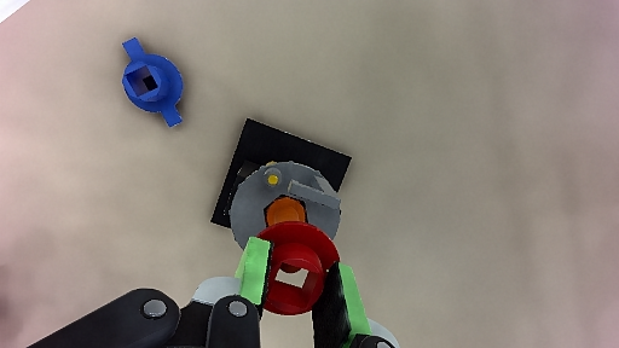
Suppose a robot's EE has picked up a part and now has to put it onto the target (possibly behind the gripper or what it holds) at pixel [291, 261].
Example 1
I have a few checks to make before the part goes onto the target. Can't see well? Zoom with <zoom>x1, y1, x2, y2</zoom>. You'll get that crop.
<zoom>230, 160, 390, 320</zoom>
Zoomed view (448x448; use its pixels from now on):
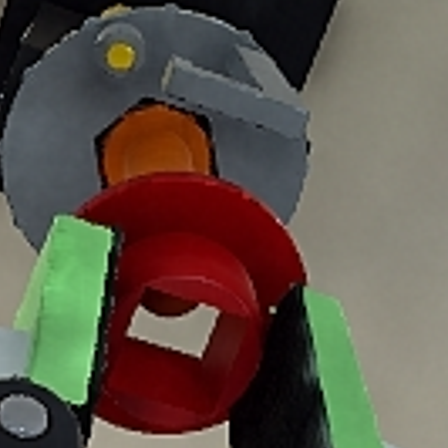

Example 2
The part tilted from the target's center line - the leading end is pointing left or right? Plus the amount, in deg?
0°

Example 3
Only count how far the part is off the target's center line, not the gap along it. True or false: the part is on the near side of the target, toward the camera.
False

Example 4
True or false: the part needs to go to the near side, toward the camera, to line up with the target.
True
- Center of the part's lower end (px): [172, 298]
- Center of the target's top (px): [171, 283]
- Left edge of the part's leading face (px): [37, 317]
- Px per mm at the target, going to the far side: 6.2
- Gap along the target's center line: 0.4 mm
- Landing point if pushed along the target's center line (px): [172, 297]
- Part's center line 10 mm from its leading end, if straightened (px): [175, 331]
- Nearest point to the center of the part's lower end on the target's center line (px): [171, 284]
